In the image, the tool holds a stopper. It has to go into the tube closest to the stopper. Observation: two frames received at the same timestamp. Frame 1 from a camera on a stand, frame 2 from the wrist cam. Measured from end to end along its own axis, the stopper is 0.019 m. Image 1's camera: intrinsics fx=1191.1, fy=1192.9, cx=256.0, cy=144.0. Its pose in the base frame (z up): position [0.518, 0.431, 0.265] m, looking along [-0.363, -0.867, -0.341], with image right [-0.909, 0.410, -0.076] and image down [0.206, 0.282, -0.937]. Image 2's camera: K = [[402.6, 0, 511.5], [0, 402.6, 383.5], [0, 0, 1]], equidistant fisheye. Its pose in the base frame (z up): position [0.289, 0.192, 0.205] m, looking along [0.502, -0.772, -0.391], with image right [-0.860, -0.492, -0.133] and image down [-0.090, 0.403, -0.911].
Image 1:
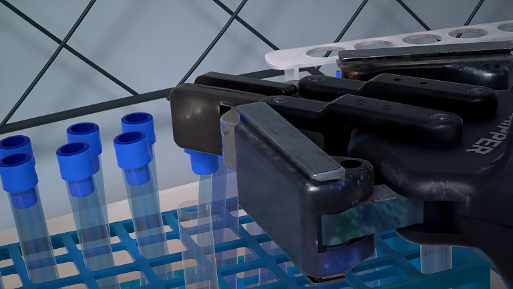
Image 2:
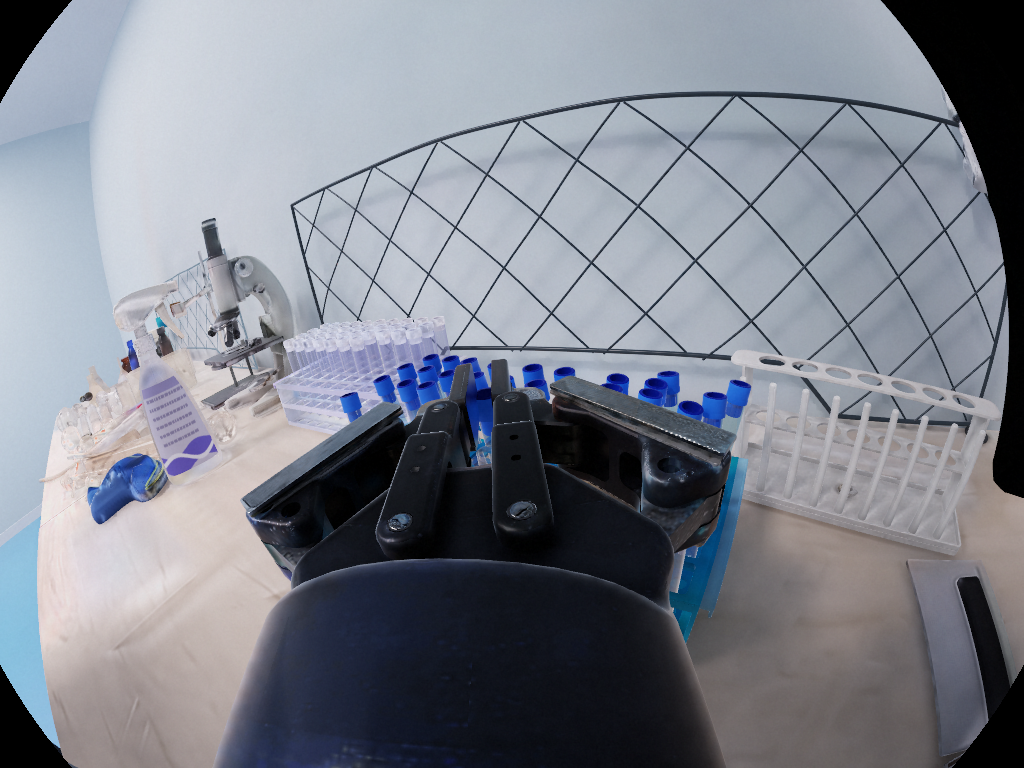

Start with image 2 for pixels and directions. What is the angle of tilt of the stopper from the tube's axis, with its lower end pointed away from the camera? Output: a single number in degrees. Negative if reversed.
-2

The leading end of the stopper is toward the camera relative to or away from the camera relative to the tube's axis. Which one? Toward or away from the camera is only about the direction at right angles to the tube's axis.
Toward

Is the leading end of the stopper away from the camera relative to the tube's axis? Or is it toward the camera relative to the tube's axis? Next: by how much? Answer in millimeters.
Toward, 4 mm

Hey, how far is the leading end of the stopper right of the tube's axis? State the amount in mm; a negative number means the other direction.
4

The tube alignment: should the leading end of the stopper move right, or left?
Left
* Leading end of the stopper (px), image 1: x=206, y=170
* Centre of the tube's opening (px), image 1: x=193, y=206
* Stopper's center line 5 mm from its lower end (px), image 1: x=204, y=156
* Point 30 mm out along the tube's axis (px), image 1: x=185, y=125
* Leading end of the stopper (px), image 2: x=493, y=431
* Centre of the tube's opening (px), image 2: x=488, y=451
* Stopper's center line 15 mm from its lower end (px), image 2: x=487, y=401
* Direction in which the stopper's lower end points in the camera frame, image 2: [0.15, 0.92, 0.37]
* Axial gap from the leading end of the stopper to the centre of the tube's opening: 13 mm
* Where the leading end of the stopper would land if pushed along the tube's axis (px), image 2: x=497, y=454
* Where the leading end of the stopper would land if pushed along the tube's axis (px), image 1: x=209, y=203
